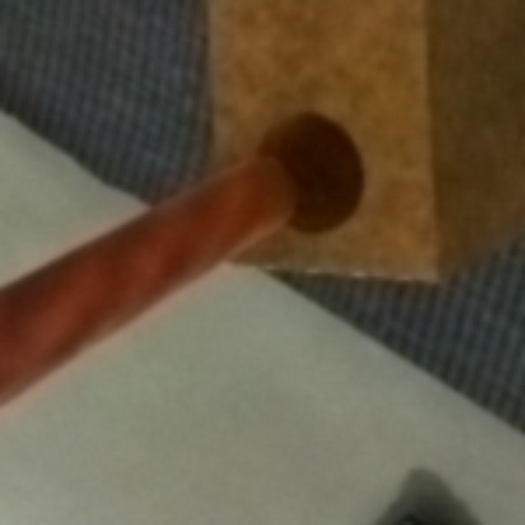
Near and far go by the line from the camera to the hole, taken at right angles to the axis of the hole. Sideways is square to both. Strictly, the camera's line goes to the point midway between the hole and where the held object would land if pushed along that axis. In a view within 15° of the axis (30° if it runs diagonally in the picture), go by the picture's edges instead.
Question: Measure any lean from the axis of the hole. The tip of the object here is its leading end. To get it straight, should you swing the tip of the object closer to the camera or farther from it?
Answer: closer

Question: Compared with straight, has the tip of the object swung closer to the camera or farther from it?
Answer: farther

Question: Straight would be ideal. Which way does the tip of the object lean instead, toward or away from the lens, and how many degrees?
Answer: Away from the lens, 9°

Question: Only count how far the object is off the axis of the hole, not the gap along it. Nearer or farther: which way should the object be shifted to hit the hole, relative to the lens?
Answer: Nearer

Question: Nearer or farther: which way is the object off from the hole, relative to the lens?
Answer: Farther

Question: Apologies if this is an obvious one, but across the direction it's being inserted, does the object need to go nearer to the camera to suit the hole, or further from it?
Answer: nearer
